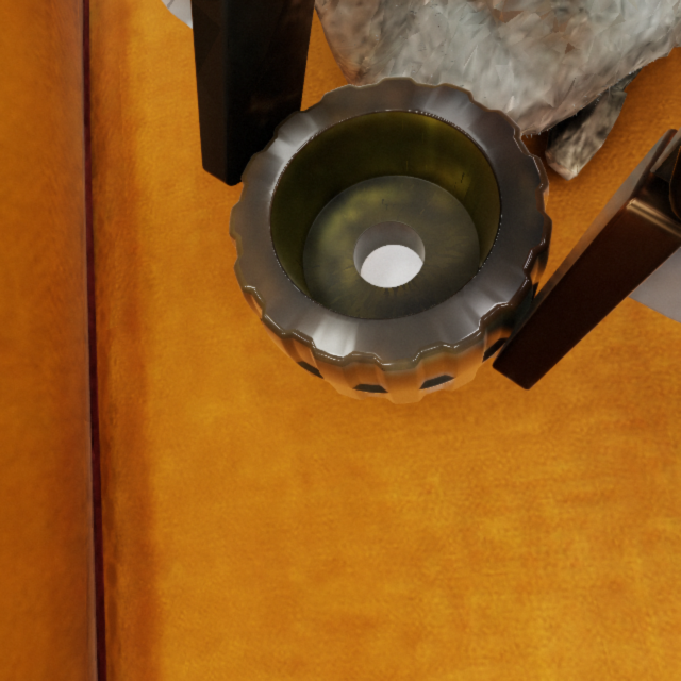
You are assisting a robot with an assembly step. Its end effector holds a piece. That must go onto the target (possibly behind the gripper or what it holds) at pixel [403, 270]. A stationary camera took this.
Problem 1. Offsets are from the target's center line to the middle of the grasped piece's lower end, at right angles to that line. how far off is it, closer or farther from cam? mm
closer, 4.0 mm
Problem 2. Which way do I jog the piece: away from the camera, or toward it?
away
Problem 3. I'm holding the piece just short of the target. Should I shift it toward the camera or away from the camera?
I should shift it away from the camera.
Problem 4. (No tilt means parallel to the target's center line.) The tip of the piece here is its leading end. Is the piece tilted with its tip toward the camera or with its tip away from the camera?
It's tilted 2° with its tip toward the camera.
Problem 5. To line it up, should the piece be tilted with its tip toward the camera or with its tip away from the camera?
Tilt it 2° with its tip away from the camera.
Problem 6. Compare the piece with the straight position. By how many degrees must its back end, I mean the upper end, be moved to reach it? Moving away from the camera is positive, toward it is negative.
-2°
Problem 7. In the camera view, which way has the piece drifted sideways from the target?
To the left
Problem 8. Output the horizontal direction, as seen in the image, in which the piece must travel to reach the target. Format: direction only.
right
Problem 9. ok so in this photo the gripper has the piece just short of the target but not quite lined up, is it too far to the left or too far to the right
too far to the left
